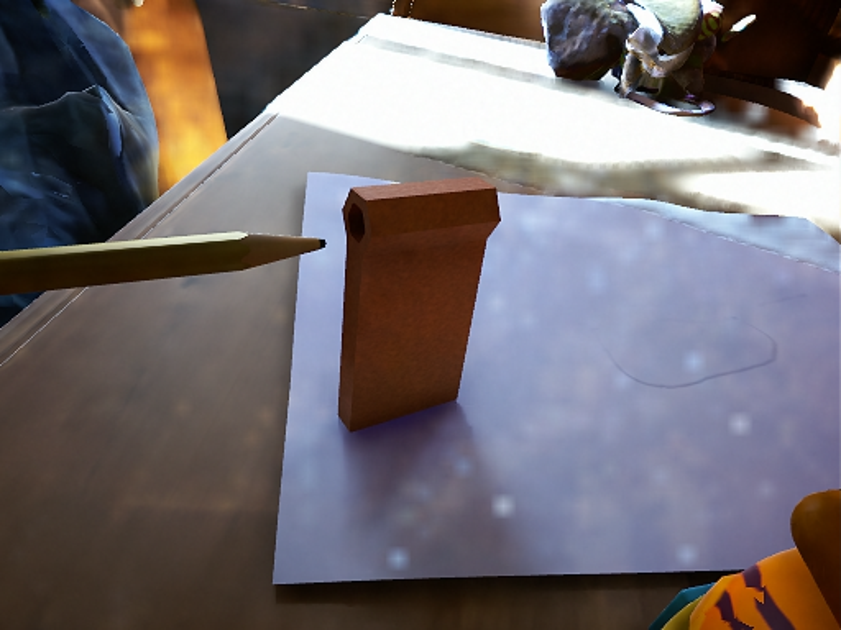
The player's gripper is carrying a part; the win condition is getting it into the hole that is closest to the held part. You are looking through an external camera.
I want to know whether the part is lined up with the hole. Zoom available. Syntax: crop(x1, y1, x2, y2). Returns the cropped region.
crop(190, 80, 450, 340)
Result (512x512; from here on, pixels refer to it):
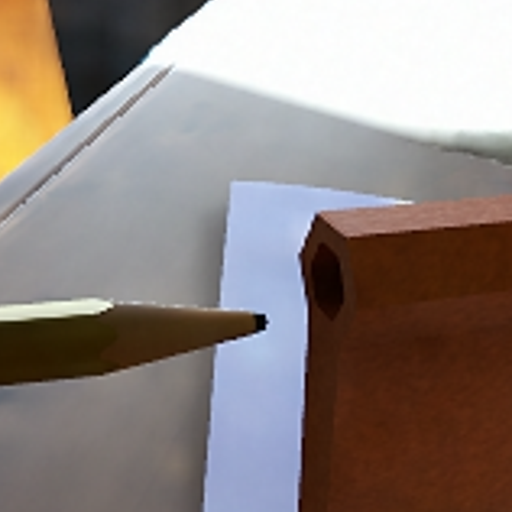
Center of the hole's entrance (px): (327, 281)
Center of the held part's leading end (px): (268, 321)
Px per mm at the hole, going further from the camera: 3.9
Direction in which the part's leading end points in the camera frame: [0.93, -0.13, 0.34]
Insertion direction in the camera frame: [0.86, -0.18, 0.49]
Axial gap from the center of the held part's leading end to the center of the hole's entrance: 8.2 mm
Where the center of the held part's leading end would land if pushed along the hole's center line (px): (338, 312)
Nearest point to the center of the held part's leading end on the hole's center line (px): (256, 289)
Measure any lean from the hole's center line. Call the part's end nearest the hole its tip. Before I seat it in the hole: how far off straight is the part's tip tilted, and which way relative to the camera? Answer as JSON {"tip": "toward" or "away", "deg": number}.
{"tip": "toward", "deg": 10}
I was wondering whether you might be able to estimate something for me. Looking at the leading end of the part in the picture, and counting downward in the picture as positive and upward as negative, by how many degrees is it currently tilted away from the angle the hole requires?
+2°
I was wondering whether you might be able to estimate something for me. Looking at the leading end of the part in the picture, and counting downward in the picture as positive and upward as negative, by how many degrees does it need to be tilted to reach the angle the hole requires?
-2°
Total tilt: 10 degrees
